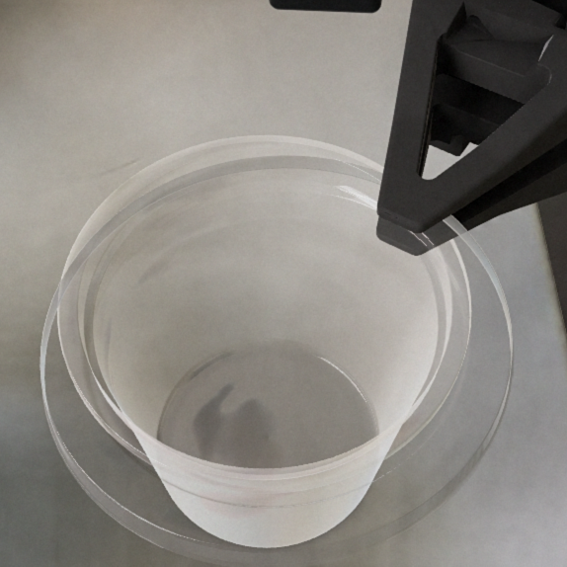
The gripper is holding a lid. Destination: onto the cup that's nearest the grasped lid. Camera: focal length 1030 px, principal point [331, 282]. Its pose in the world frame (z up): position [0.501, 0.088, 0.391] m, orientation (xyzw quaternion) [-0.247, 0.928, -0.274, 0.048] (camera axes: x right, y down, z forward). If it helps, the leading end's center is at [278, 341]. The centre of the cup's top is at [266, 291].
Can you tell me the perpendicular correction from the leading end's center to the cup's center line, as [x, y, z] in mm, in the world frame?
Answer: [14.1, -17.6, 0.0]
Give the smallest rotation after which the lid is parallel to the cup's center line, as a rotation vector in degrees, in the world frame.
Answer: [-2, -5, 0]
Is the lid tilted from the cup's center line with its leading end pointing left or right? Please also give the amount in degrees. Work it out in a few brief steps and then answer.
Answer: Leading end at [278, 341]
10 mm back along its center line: [275, 320]
If it were straight, that would be at [278, 323]
The difference has a component of 2.4 px left
At about 3.83 px/mm, that's 2.4 / 3.83 = 0.6 mm
Its rear end leans asin(0.6 / 10) = 3° that way, so its leading end points right
Answer: right, 3 degrees
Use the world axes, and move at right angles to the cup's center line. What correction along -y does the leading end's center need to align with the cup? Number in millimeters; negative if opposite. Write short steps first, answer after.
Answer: Move right ≈ -3.0 mm, along [-0.86, -0.52, 0.00]
Move to the far side ≈ 22.4 mm, along [0.52, -0.86, 0.00]
y: -3.0 × -0.52 + 22.4 × -0.86 = -17.7 mm
Answer: +17.7
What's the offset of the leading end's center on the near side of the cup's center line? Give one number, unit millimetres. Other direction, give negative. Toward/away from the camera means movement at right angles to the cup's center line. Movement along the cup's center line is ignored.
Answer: +22.4
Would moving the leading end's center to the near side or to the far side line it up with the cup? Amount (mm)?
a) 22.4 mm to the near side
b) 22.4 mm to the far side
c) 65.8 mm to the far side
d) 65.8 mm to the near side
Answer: b
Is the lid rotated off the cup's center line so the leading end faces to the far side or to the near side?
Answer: near side
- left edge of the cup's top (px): [57, 292]
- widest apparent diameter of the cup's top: 414 px
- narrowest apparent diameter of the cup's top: 351 px
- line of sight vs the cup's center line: 32 degrees
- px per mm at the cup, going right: 3.5
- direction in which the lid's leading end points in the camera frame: [0.02, 0.59, 0.81]
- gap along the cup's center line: 10.9 mm
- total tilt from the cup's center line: 5 degrees
